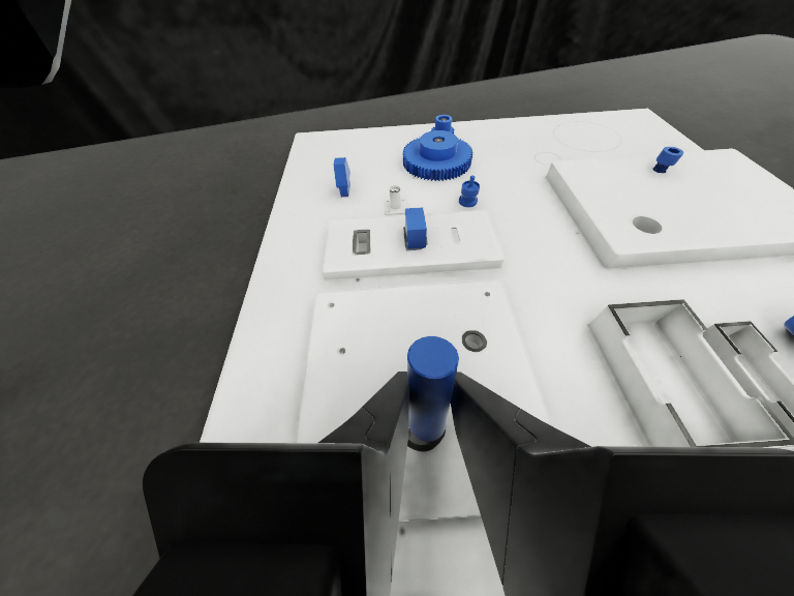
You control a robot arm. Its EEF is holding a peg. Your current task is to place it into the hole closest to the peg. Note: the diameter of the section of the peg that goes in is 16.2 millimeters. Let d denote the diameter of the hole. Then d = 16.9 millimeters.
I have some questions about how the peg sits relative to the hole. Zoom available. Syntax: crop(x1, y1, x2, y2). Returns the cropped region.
crop(350, 340, 510, 500)
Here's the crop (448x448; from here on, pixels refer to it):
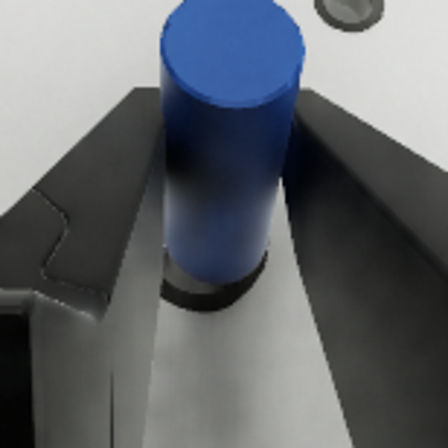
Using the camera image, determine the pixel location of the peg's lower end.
[215, 230]
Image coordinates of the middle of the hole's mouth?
[199, 233]
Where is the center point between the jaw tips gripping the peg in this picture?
[210, 125]
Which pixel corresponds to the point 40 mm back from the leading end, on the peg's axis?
[226, 88]
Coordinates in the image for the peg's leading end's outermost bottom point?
[218, 286]
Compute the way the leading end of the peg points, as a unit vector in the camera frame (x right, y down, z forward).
[0.04, 0.73, 0.68]
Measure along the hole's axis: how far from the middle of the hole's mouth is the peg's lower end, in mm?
Hard to tell from nearly end-on: roughly 0 to 10 mm. A look from the side would settle it.
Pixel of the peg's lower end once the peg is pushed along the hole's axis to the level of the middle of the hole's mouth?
[214, 233]
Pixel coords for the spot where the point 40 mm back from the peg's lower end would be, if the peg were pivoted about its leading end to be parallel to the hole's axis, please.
[230, 153]
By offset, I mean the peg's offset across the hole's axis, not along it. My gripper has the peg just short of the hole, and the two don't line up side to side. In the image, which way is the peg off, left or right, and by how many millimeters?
Right, 2.4 mm
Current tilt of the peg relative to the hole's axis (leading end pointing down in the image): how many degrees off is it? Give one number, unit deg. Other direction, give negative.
11.5
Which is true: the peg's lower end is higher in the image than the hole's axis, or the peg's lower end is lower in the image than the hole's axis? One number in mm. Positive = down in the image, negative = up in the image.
0.1
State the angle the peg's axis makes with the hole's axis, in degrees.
11.5°
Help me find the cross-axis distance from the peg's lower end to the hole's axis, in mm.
2.4 mm
